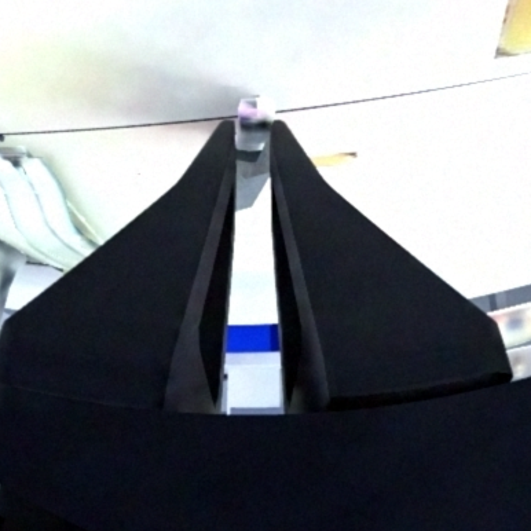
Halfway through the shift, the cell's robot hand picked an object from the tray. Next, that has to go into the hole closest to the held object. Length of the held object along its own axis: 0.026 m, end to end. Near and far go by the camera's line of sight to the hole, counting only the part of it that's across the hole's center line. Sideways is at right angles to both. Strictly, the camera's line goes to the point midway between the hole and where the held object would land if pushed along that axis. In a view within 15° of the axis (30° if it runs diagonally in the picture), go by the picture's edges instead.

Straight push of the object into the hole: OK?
No. Tilt the object's back end 3° right and 16° away from the camera, pivoting on its leading end. Shift the object 1.2 mm right and 2.5 mm towards the camera. Then push it straight in.
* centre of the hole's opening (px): (249, 153)
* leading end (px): (249, 142)
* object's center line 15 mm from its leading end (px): (253, 124)
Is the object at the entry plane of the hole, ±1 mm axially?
yes
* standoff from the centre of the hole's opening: 0.8 mm
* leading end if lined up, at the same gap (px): (250, 151)
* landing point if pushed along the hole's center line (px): (248, 143)
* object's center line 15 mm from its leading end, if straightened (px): (262, 110)
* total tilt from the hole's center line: 16°
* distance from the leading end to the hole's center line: 2.8 mm
